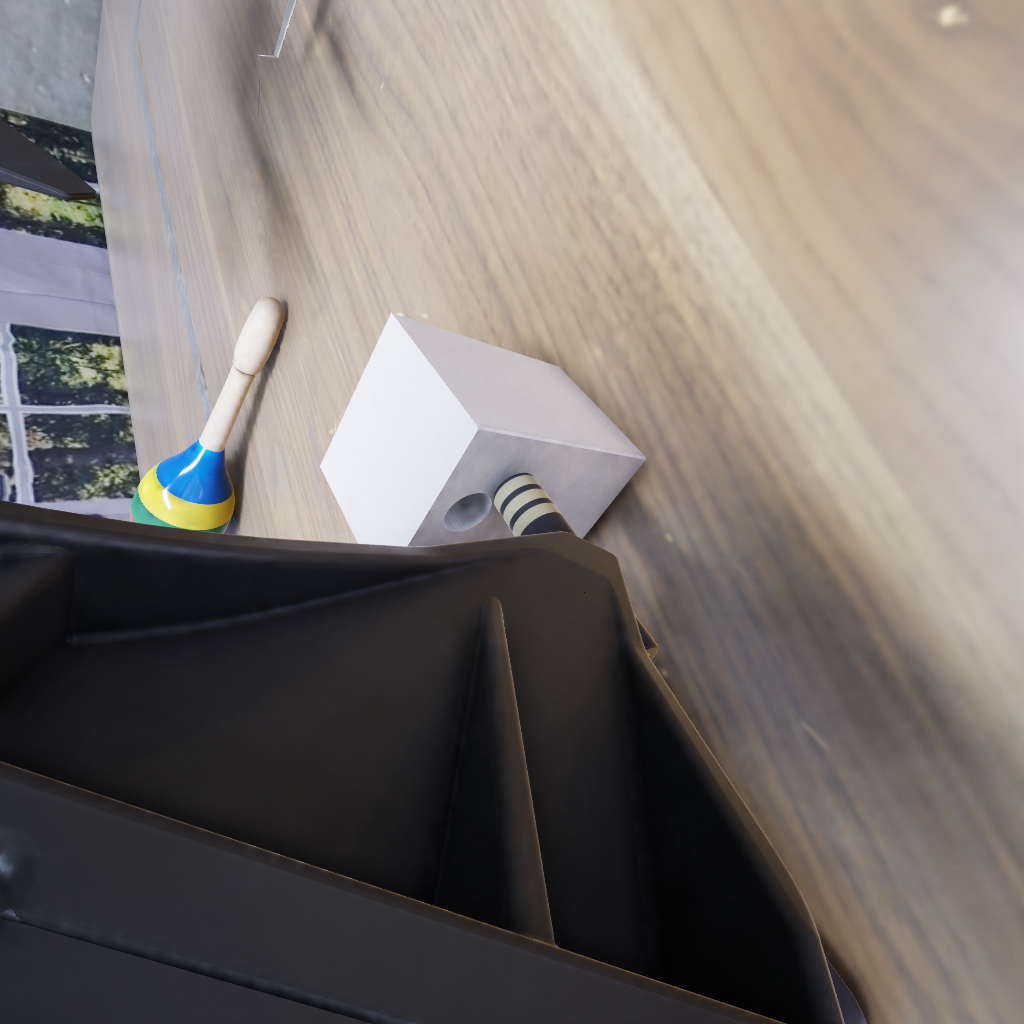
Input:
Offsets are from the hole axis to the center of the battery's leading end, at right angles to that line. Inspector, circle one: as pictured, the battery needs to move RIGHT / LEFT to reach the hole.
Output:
Left

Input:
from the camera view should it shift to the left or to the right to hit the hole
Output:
to the left

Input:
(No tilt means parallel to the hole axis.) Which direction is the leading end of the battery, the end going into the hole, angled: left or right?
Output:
right

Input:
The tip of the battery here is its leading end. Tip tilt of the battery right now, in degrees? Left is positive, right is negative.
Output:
-2°

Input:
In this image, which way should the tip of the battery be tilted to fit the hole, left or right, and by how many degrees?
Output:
Left, 2 degrees
